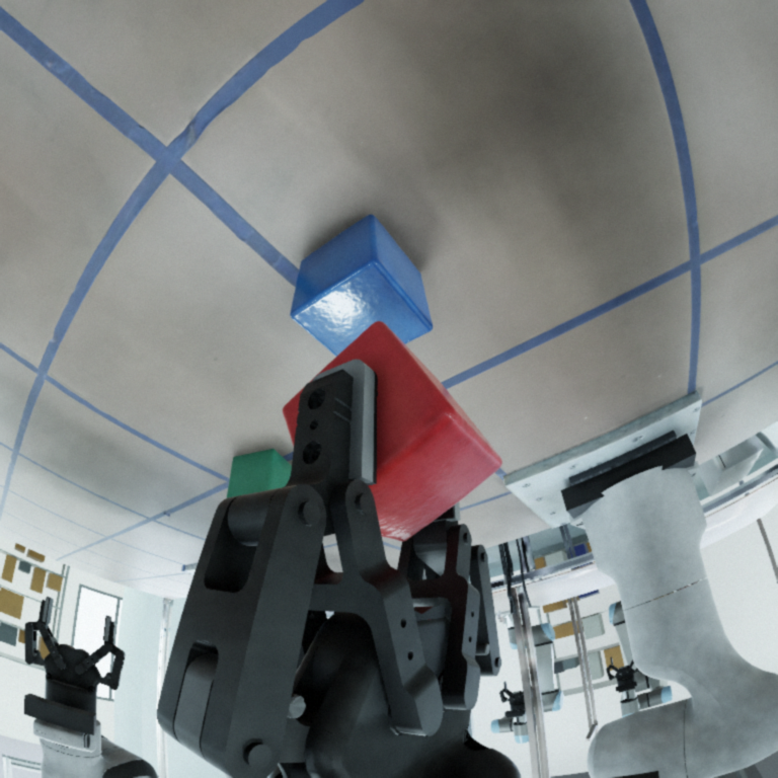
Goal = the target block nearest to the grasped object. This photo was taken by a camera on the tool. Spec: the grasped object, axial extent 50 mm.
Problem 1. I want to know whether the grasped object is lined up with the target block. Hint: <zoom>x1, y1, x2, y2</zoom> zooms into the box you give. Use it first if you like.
<zoom>210, 190, 560, 540</zoom>
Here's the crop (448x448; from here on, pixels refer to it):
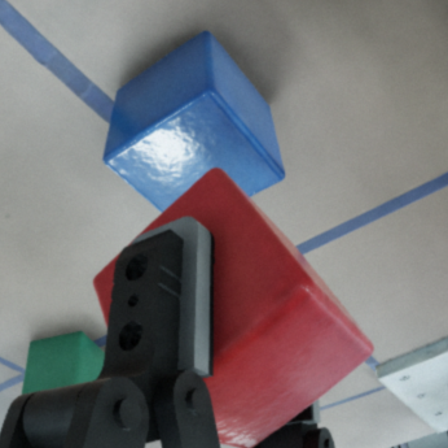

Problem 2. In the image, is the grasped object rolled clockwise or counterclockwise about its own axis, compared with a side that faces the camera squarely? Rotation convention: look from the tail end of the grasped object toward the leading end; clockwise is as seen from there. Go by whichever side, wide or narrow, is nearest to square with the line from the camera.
Counterclockwise

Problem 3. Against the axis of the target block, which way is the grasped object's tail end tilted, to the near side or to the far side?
Near side

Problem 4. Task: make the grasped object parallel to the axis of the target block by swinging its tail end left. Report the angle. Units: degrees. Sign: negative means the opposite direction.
20

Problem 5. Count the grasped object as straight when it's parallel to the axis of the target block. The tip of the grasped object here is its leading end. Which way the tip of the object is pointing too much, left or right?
It points too much to the left.

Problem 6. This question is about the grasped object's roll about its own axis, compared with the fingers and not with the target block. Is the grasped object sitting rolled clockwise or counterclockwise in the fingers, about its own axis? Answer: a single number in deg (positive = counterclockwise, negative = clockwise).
-1

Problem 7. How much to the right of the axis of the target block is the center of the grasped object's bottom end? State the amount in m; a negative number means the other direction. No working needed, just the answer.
0.000

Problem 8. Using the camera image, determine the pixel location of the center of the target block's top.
(196, 170)

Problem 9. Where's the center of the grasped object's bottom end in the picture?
(198, 260)

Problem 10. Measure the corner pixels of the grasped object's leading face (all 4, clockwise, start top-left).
(88, 278), (214, 160), (293, 244), (187, 335)

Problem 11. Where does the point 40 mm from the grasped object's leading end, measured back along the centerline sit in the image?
(256, 357)

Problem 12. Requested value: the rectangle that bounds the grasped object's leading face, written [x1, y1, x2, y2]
[88, 160, 293, 335]

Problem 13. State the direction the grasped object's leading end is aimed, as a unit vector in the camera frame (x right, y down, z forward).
[-0.41, -0.61, 0.67]

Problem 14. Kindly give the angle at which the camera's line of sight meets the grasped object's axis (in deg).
46°

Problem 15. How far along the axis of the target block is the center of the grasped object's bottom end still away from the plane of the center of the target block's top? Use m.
0.041 m

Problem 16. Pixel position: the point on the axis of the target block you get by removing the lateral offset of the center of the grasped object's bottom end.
(198, 259)
